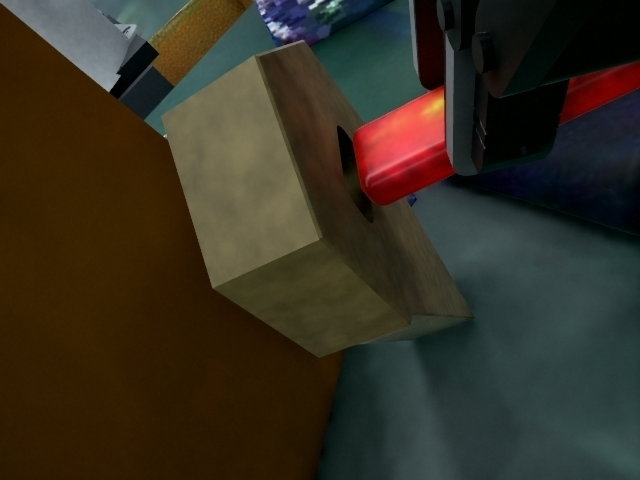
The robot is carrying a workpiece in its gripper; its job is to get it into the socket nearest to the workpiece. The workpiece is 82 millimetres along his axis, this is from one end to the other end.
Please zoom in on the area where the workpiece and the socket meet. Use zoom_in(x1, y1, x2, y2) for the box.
zoom_in(280, 110, 460, 290)
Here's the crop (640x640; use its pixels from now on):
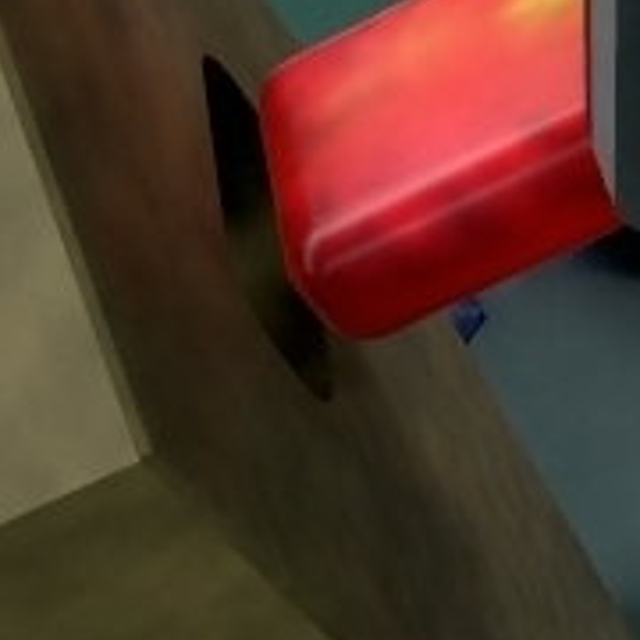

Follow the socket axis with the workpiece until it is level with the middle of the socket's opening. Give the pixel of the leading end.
(258, 230)

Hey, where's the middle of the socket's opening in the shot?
(266, 222)

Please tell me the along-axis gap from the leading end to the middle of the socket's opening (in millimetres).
2.2 mm

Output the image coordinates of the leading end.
(284, 217)

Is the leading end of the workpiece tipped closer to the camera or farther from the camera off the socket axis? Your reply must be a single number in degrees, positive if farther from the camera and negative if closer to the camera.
-2.9

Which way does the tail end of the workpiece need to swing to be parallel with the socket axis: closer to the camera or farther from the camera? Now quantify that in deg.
Closer, 2.9°

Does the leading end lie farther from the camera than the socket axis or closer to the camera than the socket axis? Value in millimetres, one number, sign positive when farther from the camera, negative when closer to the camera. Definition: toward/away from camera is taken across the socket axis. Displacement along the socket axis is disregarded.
-2.8

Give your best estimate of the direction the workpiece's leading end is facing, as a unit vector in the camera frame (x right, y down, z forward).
[-0.86, 0.39, 0.33]

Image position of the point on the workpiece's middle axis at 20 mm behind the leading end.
(532, 94)

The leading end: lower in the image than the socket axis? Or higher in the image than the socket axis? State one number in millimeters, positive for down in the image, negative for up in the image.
0.3

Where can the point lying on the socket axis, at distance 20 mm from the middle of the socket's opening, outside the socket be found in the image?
(505, 102)

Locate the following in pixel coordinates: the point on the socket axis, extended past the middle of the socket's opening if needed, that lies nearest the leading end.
(291, 209)

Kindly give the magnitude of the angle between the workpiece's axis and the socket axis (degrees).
2.9°
